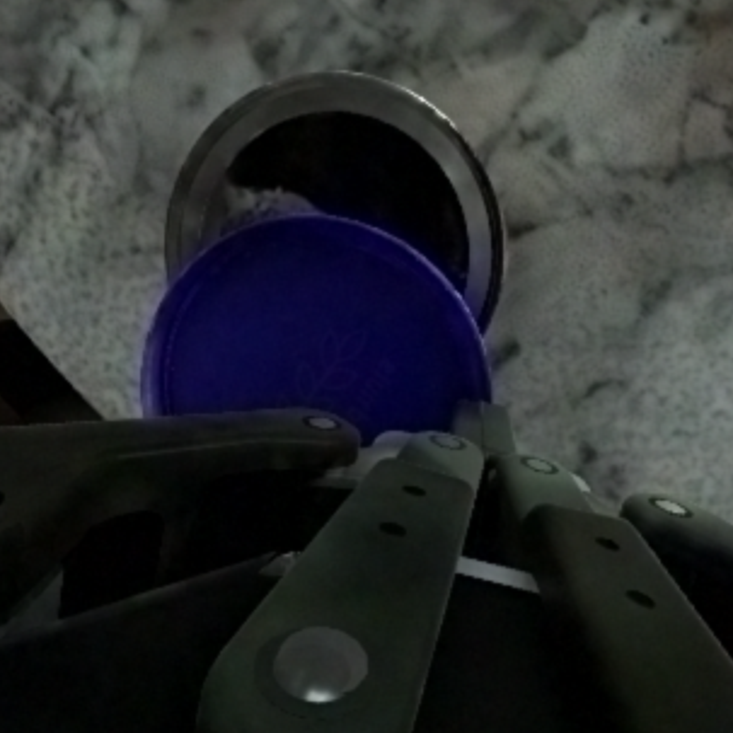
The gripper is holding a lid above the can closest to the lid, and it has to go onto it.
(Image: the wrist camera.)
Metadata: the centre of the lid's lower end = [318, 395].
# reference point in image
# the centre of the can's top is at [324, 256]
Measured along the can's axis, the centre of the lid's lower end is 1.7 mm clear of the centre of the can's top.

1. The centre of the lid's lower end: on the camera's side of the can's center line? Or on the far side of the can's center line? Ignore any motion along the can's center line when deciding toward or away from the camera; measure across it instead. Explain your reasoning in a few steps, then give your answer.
Leading end at [318, 395], can at [324, 256]
Gap along the axis ≈ 1.7 mm
Pushed straight on, it lands at [320, 393]
Its miss has a component of 51.7 px away from the camera
Scale that way ≈ 3.85 px/mm
Offset = 51.7 / 3.85 = 13.4 mm
Answer: Far side
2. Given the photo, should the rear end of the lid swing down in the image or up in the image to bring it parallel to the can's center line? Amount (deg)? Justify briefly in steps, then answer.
Leading end at [318, 395]
10 mm back along its center line: [303, 404]
If it were straight, that would be at [304, 405]
The difference has a component of 1.3 px up in the image
At about 4.31 px/mm, that's 1.3 / 4.31 = 0.3 mm
Its rear end leans asin(0.3 / 10) = 2° that way, so its leading end points down in the image
Answer: Down, 2°
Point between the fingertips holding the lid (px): [474, 445]
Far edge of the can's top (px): [175, 315]
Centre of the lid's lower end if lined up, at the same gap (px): [321, 256]
